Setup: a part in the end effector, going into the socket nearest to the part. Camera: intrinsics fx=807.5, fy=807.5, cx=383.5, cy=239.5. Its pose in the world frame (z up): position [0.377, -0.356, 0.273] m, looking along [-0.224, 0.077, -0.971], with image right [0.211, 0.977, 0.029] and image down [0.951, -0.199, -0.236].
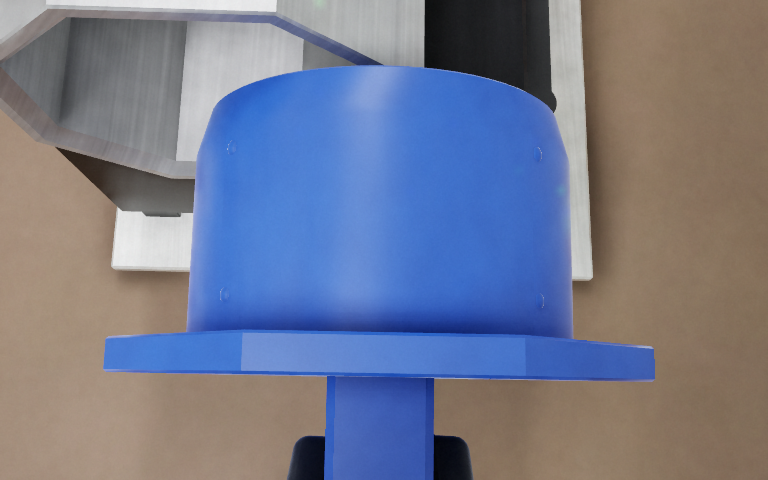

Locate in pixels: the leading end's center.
(383, 128)
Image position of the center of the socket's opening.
(210, 116)
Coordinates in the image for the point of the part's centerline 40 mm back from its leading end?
(378, 433)
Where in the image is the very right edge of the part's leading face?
(549, 137)
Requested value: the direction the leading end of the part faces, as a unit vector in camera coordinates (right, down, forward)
[0.02, -0.99, 0.17]
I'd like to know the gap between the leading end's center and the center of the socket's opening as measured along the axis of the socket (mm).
2.7 mm
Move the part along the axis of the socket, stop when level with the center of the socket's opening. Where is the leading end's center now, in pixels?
(384, 109)
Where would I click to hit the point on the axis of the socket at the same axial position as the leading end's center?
(208, 135)
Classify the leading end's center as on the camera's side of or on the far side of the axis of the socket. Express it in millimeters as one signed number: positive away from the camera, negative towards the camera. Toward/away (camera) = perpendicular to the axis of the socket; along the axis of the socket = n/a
-6.4
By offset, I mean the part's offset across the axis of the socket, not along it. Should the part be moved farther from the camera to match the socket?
Yes
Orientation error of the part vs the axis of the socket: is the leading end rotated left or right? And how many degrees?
left, 0.4°
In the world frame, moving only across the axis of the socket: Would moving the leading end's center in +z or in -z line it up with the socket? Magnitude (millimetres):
-z, 4.1 mm
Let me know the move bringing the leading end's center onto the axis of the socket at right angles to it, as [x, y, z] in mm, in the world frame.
[-5.5, -23.6, -4.1]
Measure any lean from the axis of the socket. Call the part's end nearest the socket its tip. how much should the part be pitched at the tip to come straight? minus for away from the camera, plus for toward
-3.9°
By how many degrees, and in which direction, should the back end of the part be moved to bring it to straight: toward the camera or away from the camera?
3.9°, toward the camera
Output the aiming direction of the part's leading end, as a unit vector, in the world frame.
[-0.97, 0.23, 0.07]
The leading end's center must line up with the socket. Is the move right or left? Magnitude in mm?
left, 23.7 mm
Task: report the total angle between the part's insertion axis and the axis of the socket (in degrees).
3.9°
